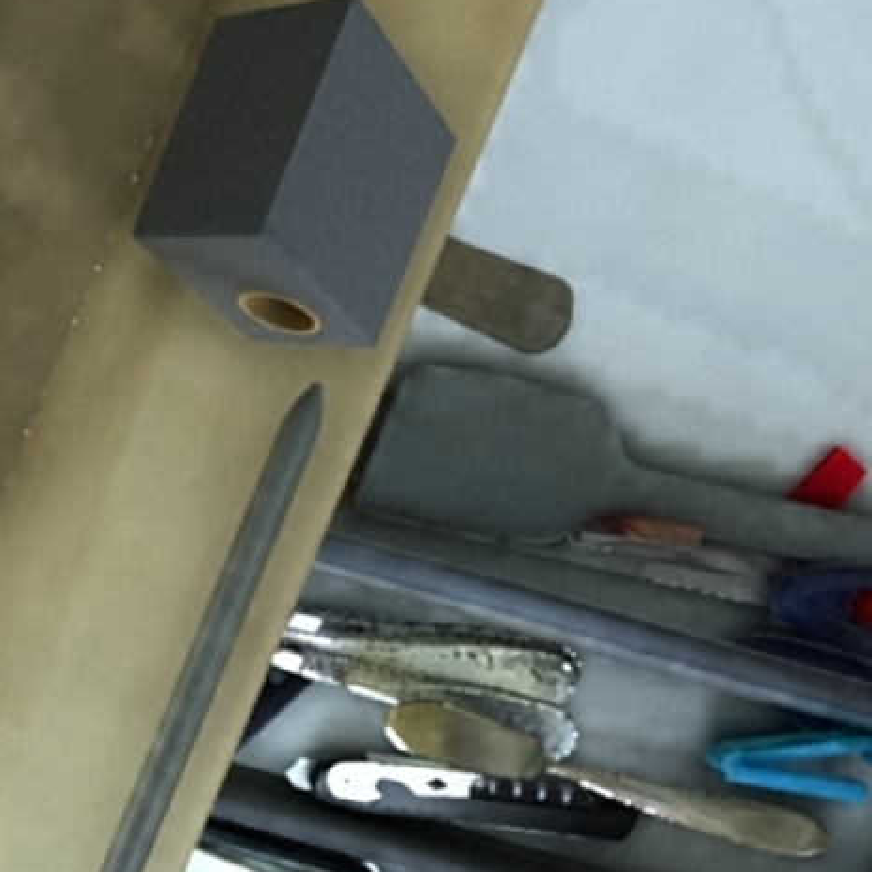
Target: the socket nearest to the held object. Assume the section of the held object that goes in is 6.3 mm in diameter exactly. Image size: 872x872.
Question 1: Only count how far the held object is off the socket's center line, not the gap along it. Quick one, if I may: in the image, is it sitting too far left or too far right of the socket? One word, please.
right

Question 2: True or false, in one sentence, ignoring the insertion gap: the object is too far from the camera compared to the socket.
False, it is not too far from the camera.
